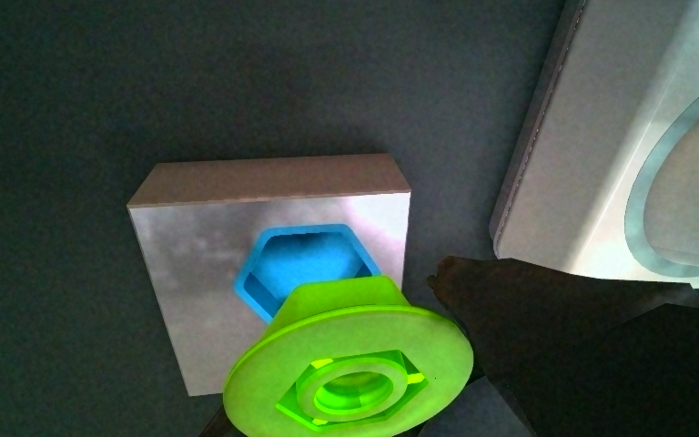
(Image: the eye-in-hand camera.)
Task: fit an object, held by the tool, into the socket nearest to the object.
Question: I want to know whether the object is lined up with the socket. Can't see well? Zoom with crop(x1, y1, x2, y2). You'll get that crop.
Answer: crop(160, 97, 500, 437)
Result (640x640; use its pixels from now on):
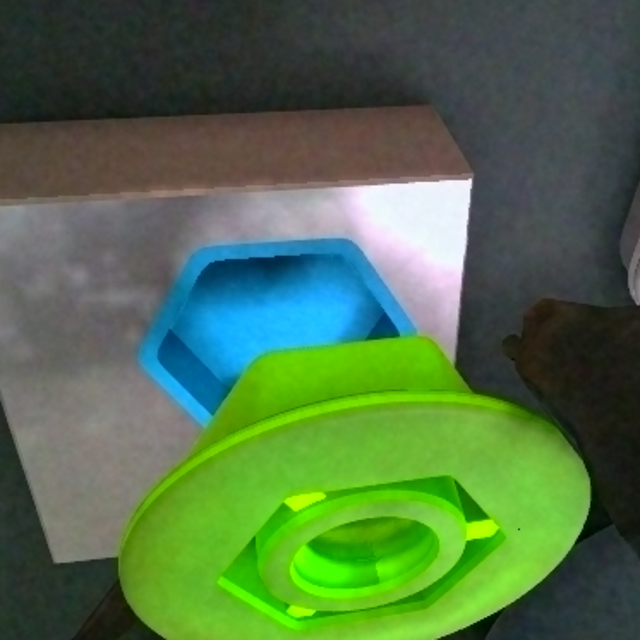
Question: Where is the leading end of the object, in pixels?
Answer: (342, 433)
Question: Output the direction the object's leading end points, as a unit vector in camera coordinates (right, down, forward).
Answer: [-0.17, -0.61, 0.78]
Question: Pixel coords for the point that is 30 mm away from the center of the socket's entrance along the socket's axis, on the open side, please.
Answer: (297, 588)
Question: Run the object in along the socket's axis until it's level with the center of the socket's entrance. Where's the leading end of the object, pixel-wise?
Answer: (322, 305)
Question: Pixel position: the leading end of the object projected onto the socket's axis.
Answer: (290, 480)
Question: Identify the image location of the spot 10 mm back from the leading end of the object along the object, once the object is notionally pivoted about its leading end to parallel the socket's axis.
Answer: (357, 528)
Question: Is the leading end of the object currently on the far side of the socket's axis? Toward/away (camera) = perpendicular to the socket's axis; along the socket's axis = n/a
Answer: No
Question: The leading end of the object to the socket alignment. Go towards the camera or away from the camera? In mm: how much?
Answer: 5.2 mm away
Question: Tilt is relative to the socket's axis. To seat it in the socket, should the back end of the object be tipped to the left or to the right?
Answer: left
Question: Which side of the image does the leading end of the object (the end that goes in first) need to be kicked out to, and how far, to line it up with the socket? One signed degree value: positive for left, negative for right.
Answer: -2°
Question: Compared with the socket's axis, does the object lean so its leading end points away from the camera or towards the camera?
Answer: Towards
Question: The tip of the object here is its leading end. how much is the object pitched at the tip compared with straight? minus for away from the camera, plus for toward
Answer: +7°
